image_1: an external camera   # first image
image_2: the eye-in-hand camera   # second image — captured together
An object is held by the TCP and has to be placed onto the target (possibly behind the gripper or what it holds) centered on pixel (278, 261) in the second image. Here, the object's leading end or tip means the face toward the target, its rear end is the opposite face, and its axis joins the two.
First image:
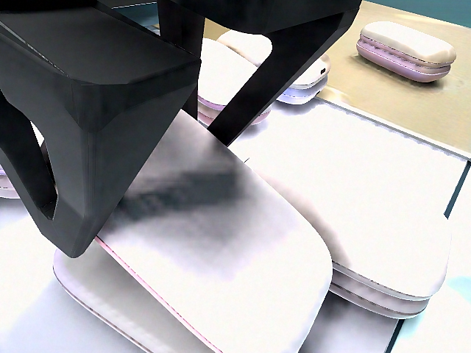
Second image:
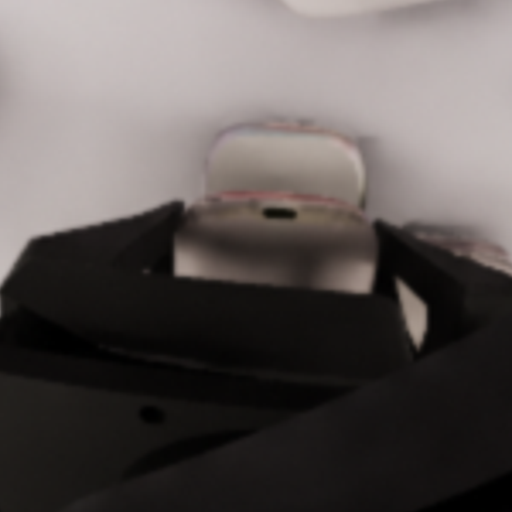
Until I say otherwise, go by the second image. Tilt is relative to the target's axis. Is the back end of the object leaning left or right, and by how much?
Right, 2°
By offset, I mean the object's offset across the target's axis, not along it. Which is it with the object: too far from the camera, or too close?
Too far from the camera, 1 mm.
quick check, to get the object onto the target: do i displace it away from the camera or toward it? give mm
toward the camera, 1 mm
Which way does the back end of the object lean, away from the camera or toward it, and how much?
Away from the camera, 22 degrees.
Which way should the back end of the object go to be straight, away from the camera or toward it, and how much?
Toward the camera, 22 degrees.
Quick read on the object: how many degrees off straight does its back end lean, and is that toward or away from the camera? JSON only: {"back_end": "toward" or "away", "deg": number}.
{"back_end": "away", "deg": 22}
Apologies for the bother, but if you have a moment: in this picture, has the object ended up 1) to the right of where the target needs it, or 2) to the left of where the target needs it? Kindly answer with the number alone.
2
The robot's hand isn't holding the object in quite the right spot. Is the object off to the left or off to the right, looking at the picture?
It's off to the left.
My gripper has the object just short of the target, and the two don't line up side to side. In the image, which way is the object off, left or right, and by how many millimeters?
Left, 1 mm
